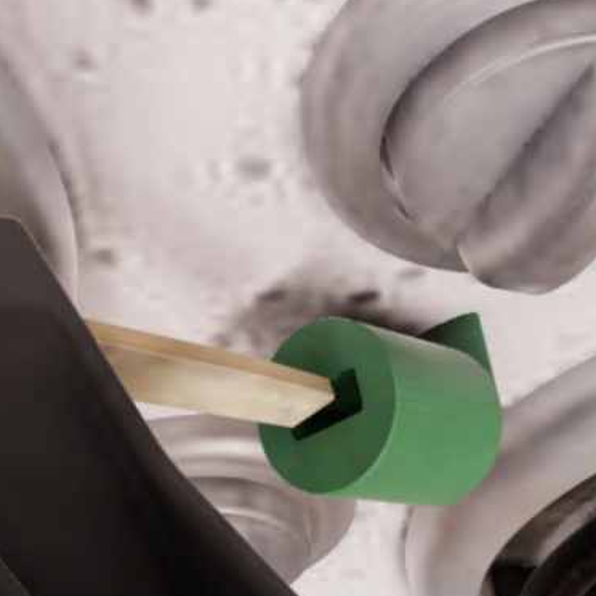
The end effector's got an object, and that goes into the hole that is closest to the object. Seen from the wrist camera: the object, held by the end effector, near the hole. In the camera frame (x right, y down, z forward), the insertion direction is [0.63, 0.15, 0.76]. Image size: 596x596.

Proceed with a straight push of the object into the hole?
No. Roll the object 8° clockwise, as seen from its rear end. Then guide it straight in.
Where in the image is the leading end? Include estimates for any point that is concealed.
x=309, y=403
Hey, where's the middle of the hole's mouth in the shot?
x=323, y=405
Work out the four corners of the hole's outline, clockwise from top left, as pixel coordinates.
x=284, y=400, x=353, y=365, x=364, y=409, x=294, y=443
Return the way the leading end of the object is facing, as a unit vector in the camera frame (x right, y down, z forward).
[0.62, 0.16, 0.77]
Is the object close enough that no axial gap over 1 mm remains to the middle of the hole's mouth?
No
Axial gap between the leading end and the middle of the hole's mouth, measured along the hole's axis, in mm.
3 mm
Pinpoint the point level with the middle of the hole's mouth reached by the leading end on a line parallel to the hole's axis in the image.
x=324, y=406
